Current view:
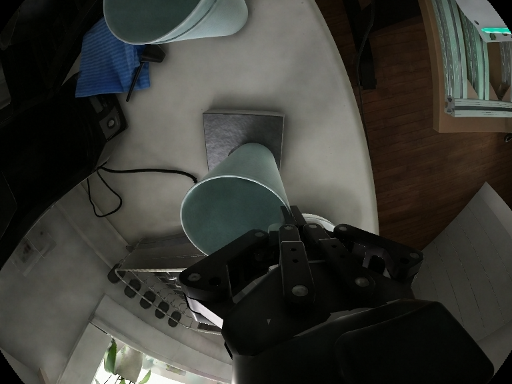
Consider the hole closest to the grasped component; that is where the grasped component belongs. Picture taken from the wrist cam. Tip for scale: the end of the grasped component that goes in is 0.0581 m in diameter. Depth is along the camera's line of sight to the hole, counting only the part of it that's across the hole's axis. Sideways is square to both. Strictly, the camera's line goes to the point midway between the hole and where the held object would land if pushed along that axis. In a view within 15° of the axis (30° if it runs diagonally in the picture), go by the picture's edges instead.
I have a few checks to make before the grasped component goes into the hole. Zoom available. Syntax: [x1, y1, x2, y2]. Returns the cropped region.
[160, 100, 340, 280]
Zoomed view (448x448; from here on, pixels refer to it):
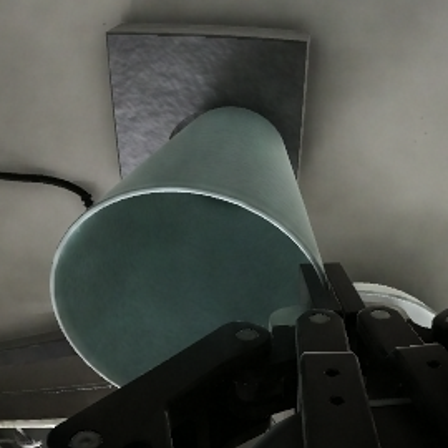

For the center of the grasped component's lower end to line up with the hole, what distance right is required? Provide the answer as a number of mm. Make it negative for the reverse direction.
-5.1

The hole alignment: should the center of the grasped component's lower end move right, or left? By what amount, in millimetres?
5.1 mm left

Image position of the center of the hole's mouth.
(219, 161)

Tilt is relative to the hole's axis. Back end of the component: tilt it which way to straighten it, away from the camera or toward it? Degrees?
Away from the camera, 7°

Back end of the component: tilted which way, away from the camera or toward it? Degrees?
Toward the camera, 7°

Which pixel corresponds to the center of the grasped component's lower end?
(232, 157)

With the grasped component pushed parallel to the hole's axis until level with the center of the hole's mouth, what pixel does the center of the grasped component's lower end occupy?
(234, 153)

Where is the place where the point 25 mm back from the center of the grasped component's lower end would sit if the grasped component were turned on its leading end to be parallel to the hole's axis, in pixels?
(221, 180)

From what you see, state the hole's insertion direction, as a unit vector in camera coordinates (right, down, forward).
[0.19, -0.57, 0.80]

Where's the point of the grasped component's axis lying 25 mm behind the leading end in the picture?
(226, 176)

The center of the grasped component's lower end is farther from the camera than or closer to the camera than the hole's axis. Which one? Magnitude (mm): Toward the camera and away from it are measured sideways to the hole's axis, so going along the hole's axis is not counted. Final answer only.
8.3 mm closer

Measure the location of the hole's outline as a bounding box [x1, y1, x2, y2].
[166, 109, 275, 208]

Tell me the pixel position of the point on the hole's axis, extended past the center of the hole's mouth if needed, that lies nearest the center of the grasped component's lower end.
(217, 165)

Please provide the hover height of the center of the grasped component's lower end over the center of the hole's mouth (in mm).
4.6

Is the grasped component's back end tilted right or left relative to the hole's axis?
Right

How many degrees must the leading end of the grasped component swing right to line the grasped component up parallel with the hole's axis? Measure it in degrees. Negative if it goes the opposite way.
3

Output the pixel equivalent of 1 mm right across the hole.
1.9
